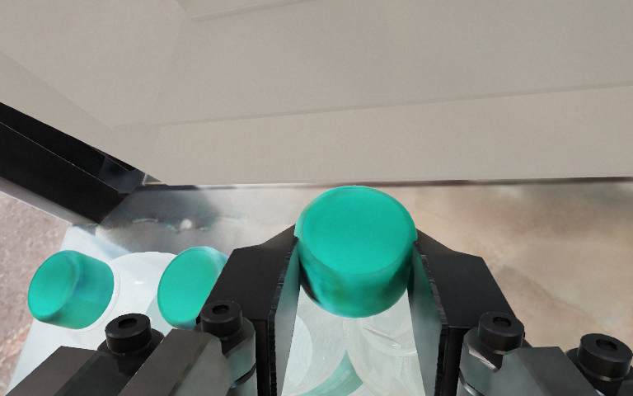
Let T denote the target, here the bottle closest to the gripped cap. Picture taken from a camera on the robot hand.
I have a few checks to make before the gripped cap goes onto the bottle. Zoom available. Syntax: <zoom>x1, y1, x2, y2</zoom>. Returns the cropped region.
<zoom>240, 146, 490, 396</zoom>
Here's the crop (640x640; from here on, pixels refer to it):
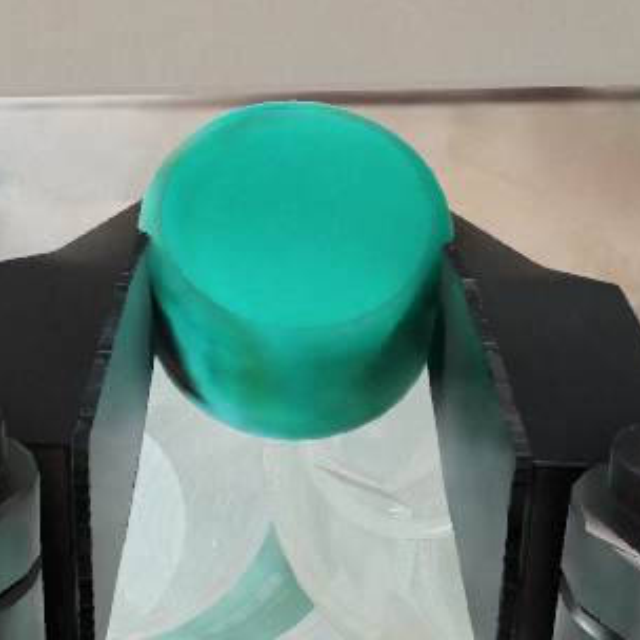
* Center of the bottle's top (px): (383, 380)
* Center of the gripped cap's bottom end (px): (290, 308)
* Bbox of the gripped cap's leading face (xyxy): [147, 192, 435, 443]
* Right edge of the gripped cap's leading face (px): (436, 317)
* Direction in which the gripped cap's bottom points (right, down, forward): [0.03, 0.64, 0.77]
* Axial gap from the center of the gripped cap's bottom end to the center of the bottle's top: 20 mm
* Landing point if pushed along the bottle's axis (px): (339, 356)

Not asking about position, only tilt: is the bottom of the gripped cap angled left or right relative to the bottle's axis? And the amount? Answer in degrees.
Left, 19 deg

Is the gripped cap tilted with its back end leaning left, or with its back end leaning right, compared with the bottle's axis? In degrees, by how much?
Right, 19 deg

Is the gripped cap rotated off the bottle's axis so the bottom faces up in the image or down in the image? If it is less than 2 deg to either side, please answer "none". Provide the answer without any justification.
Down

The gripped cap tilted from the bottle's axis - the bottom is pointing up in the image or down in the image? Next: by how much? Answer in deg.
Down, 14 deg

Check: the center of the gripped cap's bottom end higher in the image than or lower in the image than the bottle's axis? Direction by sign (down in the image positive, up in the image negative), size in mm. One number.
-3

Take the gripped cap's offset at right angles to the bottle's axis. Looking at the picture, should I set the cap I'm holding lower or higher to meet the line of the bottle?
lower
